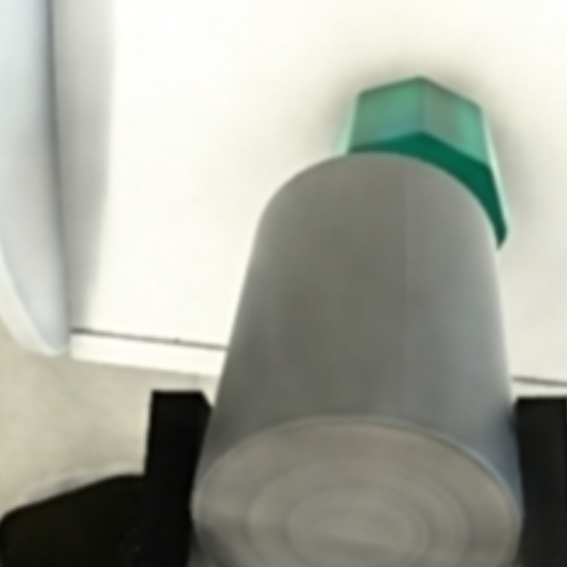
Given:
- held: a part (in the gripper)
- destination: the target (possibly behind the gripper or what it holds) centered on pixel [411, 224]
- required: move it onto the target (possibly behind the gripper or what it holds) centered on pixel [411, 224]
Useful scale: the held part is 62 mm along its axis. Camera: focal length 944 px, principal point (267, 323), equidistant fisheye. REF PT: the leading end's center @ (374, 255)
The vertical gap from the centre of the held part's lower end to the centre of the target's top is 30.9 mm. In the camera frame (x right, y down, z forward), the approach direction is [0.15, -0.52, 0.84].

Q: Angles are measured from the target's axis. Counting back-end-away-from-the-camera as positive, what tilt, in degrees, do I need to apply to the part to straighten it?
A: -8 degrees
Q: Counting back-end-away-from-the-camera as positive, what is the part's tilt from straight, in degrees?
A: 8 degrees
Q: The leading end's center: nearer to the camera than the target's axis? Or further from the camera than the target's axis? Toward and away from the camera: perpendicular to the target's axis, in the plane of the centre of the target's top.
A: nearer
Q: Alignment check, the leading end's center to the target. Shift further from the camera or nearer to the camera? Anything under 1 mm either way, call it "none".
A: further
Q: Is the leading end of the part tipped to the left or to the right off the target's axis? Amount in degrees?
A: 1 degree left
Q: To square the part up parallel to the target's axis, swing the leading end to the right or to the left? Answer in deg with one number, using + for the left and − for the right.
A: -1
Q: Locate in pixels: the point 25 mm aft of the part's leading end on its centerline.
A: (369, 348)
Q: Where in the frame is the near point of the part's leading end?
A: (379, 149)
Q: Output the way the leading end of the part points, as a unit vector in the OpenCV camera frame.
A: [0.12, -0.64, 0.76]
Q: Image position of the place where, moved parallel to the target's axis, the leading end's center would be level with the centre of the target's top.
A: (381, 186)
